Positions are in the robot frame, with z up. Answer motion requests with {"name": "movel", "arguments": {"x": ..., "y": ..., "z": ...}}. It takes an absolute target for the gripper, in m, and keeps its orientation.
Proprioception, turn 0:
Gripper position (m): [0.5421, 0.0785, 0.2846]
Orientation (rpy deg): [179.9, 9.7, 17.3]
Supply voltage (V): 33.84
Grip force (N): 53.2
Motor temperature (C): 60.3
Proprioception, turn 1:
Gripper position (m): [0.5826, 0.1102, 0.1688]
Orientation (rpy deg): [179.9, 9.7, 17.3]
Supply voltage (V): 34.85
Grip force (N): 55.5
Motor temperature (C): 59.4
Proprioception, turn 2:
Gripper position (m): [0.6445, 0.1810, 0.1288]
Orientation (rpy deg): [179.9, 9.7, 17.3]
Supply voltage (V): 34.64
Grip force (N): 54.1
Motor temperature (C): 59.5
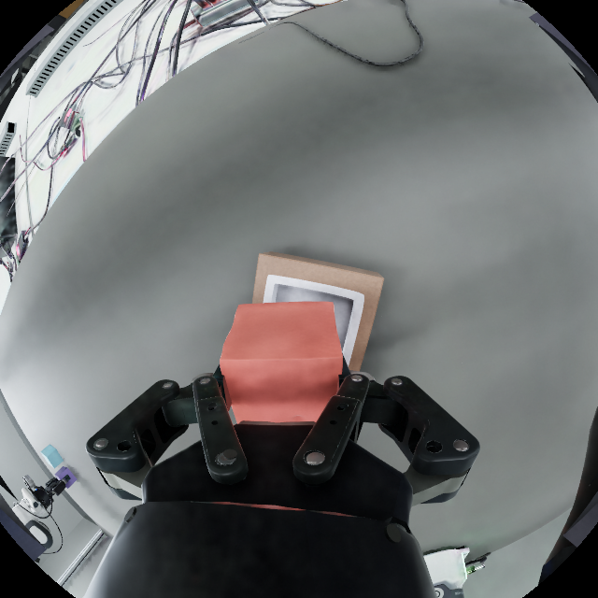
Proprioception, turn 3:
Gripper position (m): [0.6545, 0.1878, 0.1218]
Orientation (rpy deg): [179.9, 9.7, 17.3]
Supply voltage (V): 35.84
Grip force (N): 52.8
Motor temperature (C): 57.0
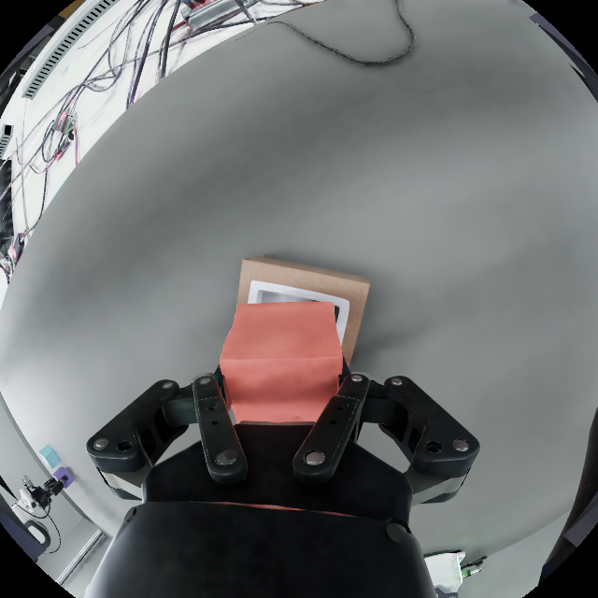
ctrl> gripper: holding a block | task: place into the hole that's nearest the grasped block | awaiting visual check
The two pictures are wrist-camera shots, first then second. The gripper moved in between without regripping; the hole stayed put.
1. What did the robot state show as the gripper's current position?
[0.6545, 0.1878, 0.1218]
